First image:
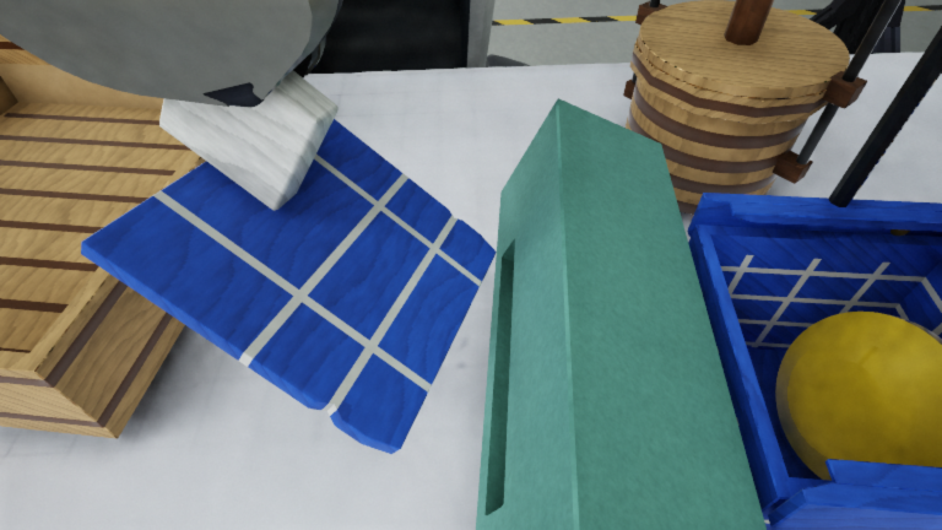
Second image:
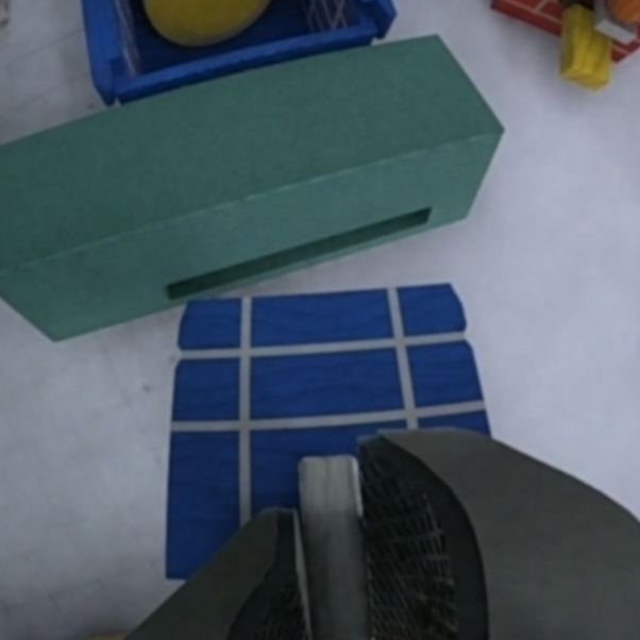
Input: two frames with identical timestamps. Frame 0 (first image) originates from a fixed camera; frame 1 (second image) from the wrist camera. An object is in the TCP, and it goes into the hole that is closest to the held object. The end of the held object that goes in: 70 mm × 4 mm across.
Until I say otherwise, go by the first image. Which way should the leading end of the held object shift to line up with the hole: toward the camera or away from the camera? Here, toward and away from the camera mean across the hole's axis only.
away
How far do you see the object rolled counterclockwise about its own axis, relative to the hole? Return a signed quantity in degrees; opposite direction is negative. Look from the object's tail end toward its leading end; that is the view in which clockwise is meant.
1
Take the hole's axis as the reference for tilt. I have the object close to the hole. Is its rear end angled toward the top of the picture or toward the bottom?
Top
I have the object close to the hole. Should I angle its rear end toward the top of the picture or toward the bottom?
Bottom
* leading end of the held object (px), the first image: x=454, y=334
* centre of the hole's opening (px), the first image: x=502, y=353
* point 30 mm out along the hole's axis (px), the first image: x=389, y=319
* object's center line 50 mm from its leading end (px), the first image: x=283, y=207
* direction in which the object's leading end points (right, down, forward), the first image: [0.78, 0.61, 0.16]
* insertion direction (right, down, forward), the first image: [0.92, 0.31, 0.23]
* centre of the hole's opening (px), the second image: x=301, y=253
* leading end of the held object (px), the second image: x=319, y=295
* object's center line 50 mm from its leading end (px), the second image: x=333, y=495
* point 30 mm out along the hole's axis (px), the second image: x=341, y=356
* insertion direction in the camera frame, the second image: [-0.36, -0.82, 0.45]
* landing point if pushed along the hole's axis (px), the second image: x=301, y=249
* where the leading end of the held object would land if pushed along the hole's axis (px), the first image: x=505, y=350
